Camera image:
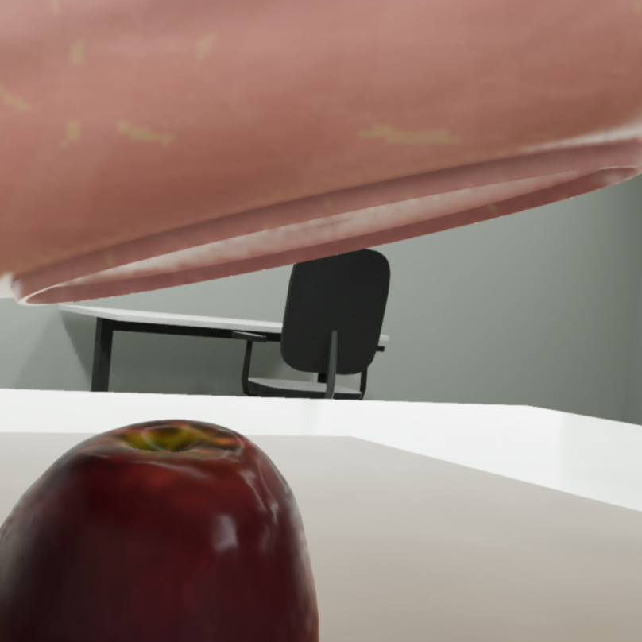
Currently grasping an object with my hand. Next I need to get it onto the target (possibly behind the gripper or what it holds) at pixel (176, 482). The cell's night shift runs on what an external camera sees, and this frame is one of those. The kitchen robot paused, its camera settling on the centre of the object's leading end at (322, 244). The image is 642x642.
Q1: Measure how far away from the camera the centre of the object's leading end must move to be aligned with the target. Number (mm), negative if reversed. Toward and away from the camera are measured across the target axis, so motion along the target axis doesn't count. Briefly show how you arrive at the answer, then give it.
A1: Leading end at (322, 244), target at (176, 482)
Gap along the axis ≈ 50.8 mm
Pushed straight on, it lands at (295, 493)
Its miss has a component of 0.6 px farther from the camera
Scale that way ≈ 0.96 px/mm
Offset = 0.6 / 0.96 = 0.6 mm
Final answer: -0.6
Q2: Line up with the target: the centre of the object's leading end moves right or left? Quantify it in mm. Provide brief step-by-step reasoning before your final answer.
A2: Leading end at (322, 244), target at (176, 482)
Gap along the axis ≈ 50.8 mm
Pushed straight on, it lands at (295, 493)
Its miss has a component of 119.7 px right
Scale that way ≈ 4.88 px/mm
Offset = 119.7 / 4.88 = 24.5 mm
Final answer: 24.5 mm left
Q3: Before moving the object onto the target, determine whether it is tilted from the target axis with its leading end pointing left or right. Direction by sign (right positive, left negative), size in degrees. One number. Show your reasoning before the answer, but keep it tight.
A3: Leading end at (322, 244)
30 mm back along its center line: (292, 94)
If it were straight, that would be at (338, 91)
The difference has a component of 45.3 px left
At about 5.08 px/mm, that's 45.3 / 5.08 = 8.9 mm
Its top leans asin(8.9 / 30) = 17° that way, so its leading end points right
Final answer: 17
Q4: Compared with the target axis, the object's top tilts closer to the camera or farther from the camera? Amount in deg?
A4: 1 deg farther
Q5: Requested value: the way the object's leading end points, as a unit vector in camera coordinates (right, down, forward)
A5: [0.20, 0.98, 0.08]
